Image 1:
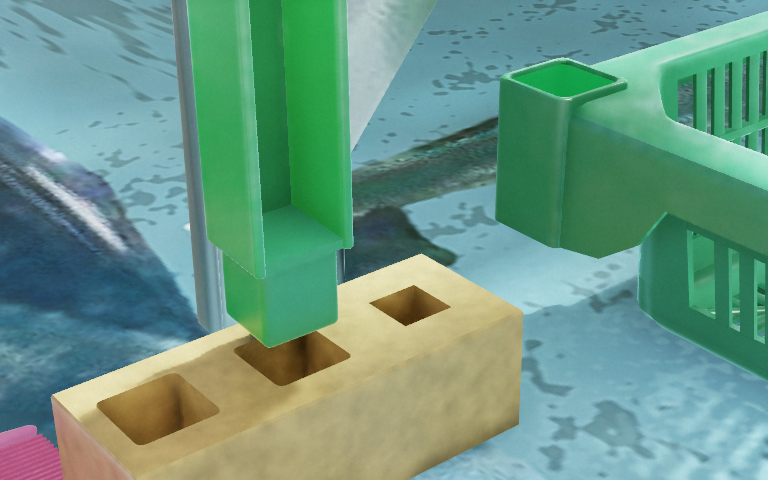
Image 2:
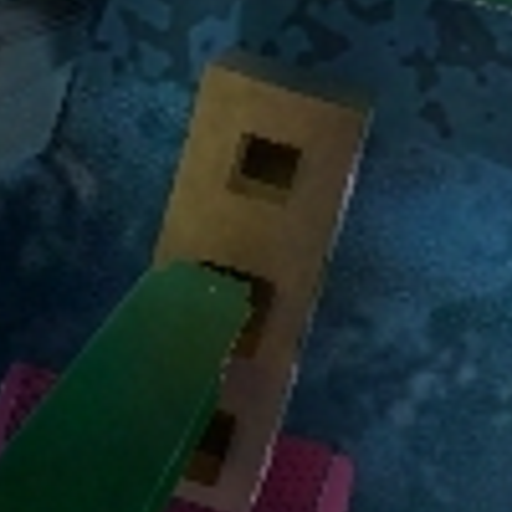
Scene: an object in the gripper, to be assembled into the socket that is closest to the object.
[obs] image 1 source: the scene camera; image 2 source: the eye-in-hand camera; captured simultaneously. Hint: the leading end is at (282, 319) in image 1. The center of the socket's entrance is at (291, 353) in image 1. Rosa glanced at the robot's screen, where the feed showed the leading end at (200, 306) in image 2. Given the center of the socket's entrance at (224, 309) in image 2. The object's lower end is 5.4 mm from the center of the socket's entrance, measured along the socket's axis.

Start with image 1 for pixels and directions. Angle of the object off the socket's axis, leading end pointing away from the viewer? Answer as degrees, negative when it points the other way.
1.4

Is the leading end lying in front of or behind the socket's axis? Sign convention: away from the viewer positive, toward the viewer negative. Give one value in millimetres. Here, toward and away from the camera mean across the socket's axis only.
3.9

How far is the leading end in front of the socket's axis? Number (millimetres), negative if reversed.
-3.9
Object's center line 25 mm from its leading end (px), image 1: (275, 206)
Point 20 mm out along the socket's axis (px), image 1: (287, 263)
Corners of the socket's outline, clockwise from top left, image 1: (230, 349), (302, 321), (354, 356), (279, 387)
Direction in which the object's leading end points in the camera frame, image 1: [0.01, 0.88, 0.48]
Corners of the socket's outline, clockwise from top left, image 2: (194, 256), (277, 282), (254, 361), (172, 335)
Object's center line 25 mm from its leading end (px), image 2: (174, 348)
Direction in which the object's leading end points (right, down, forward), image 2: [0.18, -0.10, 0.98]
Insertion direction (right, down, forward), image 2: [0.20, -0.08, 0.98]
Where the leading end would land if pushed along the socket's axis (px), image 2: (206, 299)
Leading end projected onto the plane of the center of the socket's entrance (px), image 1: (283, 343)
